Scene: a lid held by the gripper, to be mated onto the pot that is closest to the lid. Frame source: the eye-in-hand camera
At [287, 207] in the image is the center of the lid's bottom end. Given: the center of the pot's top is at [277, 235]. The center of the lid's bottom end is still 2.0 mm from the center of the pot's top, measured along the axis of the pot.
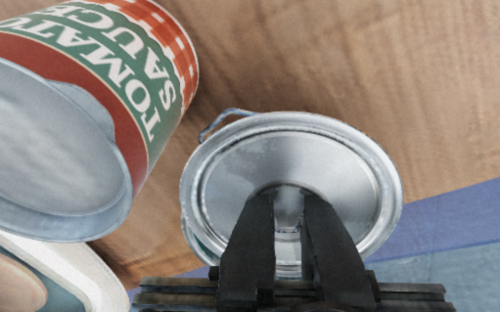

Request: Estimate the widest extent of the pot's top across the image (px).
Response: 199

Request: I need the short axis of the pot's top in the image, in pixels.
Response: 135

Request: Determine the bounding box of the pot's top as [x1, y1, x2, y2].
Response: [180, 155, 379, 291]

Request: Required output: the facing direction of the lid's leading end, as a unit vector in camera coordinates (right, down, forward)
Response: [0.09, -0.59, 0.80]

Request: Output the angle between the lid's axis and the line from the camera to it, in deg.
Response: 44

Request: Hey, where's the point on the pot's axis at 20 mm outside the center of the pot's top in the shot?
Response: [275, 269]

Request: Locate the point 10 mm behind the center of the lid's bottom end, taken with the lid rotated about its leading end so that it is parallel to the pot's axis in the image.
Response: [287, 223]

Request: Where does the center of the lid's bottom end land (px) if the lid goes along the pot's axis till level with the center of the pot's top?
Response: [287, 204]

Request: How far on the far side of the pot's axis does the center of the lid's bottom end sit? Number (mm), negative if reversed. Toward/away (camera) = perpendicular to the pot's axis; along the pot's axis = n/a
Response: -22.4

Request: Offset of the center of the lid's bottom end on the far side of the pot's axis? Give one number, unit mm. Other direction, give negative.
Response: -22.4

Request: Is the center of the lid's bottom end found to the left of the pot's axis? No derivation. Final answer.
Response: no

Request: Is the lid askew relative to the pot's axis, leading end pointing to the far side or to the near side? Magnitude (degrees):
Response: 0 degrees
